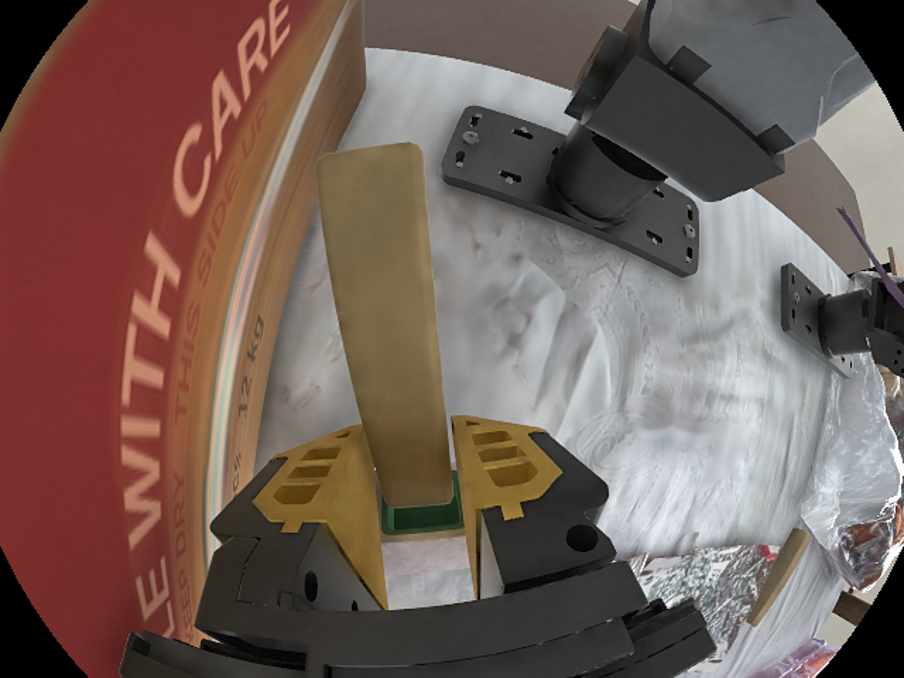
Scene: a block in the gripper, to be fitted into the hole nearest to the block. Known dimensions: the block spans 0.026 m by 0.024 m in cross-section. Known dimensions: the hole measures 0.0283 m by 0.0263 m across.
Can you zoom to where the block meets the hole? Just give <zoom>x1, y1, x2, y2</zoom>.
<zoom>290, 230, 630, 570</zoom>
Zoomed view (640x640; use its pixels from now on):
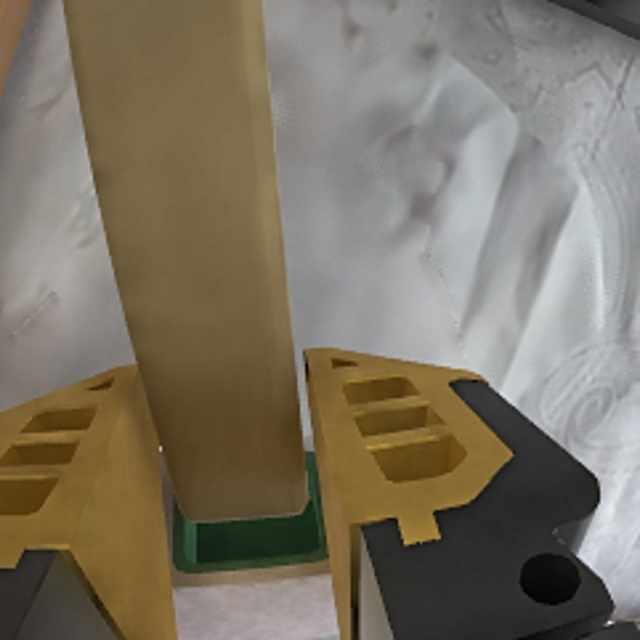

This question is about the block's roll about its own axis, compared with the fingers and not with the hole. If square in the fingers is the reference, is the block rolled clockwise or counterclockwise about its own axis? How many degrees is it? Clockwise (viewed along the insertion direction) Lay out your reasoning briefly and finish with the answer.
Across its leading end, its midline runs from [187, 484] to [303, 475]
Square in the fingers, that would run from [187, 486] to [302, 474]
So it's rolled about 2° clockwise
Answer: 2° clockwise

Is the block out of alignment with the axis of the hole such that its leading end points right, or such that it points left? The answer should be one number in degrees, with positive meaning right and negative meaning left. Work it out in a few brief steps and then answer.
Leading end at [245, 481]
50 mm back along its center line: [209, 283]
If it were straight, that would be at [210, 287]
The difference has a component of 0.1 px right
At about 6.0 px/mm, that's 0.1 / 6.0 = 0.0 mm
Its back end leans asin(0.0 / 50) = 0° that way
Answer: 0

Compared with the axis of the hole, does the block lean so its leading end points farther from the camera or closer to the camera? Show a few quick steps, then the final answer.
Leading end at [245, 481]
50 mm back along its center line: [209, 283]
If it were straight, that would be at [210, 287]
The difference has a component of 4.3 px farther from the camera
At about 3.24 px/mm, that's 4.3 / 3.24 = 1.3 mm
Its back end leans asin(1.3 / 50) = 1° that way, so its leading end points closer to the camera
Answer: closer

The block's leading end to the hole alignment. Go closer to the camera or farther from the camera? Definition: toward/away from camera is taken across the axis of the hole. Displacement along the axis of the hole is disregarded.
closer

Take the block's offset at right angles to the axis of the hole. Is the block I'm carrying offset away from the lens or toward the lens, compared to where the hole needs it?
It's offset away from the lens.

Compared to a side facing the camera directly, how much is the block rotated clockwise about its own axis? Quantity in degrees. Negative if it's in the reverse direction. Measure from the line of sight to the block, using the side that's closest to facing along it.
+7

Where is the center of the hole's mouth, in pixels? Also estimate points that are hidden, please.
[250, 509]

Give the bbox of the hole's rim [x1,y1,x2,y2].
[184, 457, 324, 564]

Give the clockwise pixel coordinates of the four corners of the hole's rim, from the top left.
[186, 469], [309, 457], [324, 551], [184, 564]

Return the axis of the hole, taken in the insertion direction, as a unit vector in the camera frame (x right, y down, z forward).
[0.06, 0.89, 0.44]

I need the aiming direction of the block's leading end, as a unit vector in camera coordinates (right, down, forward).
[0.07, 0.90, 0.42]

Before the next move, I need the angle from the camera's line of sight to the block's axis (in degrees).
41

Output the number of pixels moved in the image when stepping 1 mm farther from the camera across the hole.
3.6

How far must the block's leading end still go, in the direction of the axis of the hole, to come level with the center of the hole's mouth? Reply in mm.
5.1 mm

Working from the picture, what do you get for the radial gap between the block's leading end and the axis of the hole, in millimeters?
3.9

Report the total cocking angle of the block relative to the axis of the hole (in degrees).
2
